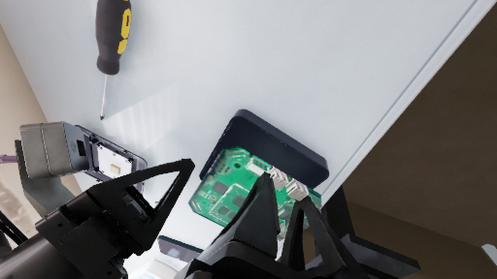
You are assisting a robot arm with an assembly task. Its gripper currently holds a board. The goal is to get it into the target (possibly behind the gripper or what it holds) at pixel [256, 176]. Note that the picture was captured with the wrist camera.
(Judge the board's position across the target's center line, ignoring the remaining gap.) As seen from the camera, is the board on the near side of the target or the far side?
far
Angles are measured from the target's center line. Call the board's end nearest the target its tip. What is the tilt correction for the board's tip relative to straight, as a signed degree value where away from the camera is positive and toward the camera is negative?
-3°
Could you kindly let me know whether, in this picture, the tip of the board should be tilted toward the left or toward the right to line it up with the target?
The tip should be tilted toward the right.
